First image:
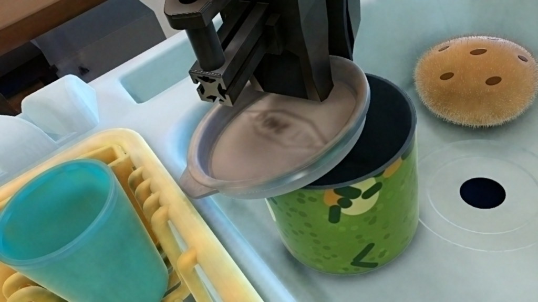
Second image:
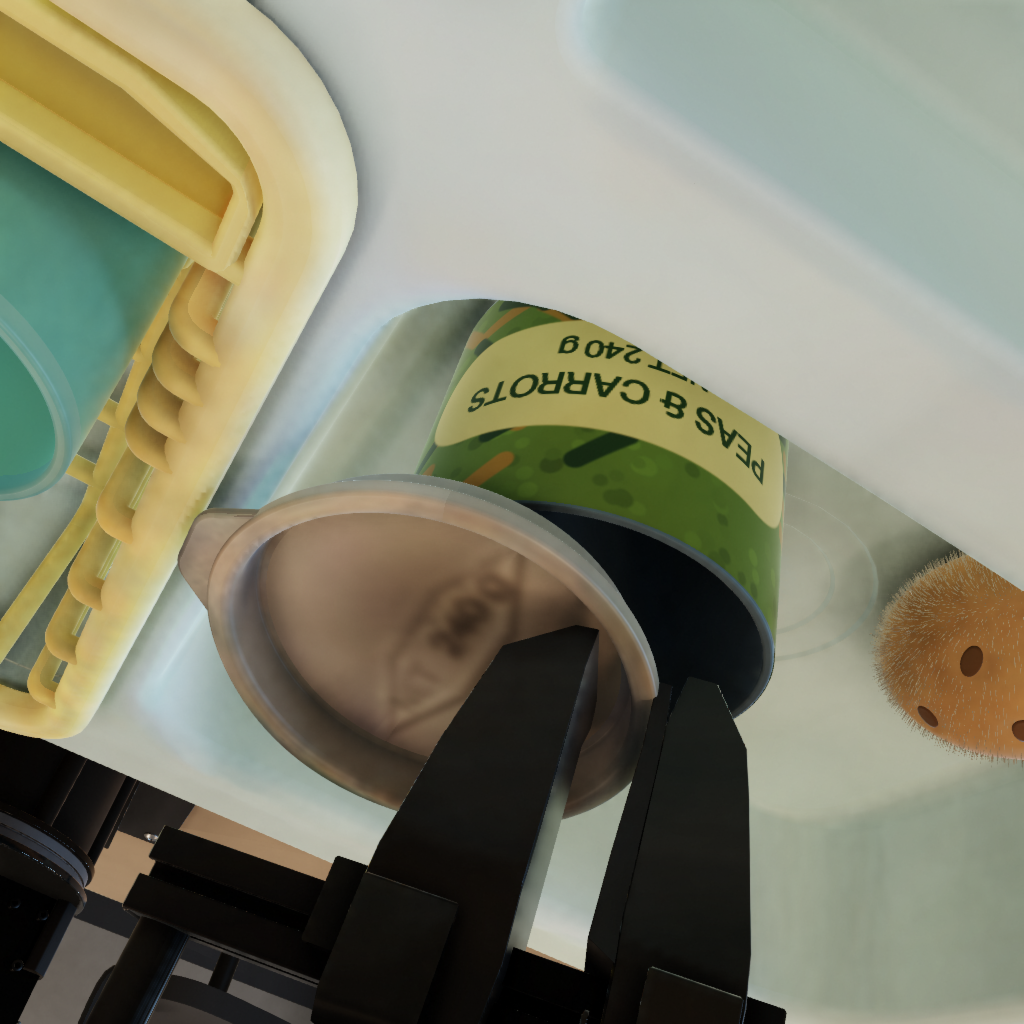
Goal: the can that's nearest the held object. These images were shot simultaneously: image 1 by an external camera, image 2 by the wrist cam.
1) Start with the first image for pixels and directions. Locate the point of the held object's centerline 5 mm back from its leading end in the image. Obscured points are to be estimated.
(276, 124)

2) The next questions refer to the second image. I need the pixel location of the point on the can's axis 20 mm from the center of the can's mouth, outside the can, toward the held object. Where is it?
(538, 755)

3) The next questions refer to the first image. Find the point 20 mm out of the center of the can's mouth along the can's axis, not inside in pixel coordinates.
(317, 79)

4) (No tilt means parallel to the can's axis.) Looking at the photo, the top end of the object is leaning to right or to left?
left

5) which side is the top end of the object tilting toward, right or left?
left

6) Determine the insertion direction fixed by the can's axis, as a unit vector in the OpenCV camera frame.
[0.24, 0.69, 0.68]

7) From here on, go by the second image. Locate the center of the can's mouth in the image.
(565, 640)

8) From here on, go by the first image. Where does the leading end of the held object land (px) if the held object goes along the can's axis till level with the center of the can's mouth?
(288, 151)

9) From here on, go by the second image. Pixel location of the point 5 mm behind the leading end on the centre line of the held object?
(433, 658)

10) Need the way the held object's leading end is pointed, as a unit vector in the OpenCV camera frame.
[0.23, -0.59, 0.78]

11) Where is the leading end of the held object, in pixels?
(443, 634)

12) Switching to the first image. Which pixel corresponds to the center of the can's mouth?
(326, 122)

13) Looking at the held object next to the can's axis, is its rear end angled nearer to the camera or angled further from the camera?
Further

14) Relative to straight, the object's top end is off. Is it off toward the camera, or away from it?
away

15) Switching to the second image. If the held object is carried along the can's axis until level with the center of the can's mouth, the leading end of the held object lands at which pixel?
(457, 589)

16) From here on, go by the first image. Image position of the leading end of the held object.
(282, 134)

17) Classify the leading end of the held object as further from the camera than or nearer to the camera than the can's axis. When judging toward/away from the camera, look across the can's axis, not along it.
Nearer

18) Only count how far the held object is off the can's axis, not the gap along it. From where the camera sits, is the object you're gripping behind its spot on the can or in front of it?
In front

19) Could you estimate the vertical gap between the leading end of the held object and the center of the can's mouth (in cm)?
0.8 cm

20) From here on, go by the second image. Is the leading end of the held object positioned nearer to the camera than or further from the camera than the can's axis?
Nearer

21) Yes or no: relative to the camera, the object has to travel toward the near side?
No
